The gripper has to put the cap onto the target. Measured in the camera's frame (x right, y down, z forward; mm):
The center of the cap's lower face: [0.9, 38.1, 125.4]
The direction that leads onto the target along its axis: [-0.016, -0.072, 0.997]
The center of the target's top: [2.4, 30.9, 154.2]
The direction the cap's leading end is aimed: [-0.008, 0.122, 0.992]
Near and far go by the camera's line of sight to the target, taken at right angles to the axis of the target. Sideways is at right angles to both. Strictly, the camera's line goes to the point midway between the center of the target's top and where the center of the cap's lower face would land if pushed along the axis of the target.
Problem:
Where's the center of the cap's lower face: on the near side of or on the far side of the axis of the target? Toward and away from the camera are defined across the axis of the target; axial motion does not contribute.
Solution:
Far side

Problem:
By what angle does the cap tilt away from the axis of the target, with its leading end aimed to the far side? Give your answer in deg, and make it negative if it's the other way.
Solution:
11

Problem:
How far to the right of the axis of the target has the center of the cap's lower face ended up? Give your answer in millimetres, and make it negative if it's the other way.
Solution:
-2.4
